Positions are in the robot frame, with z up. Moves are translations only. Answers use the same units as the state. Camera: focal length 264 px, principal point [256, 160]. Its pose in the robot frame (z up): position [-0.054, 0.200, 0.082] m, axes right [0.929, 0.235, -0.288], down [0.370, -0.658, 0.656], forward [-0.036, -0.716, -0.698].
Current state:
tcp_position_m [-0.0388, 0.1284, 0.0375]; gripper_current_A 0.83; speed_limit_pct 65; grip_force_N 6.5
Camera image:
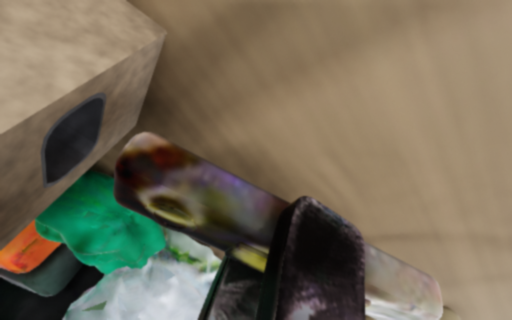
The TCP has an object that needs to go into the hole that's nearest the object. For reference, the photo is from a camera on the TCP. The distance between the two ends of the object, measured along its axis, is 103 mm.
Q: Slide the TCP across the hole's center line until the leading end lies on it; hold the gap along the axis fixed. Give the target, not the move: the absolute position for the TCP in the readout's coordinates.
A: [-0.0426, 0.1169, 0.0327]
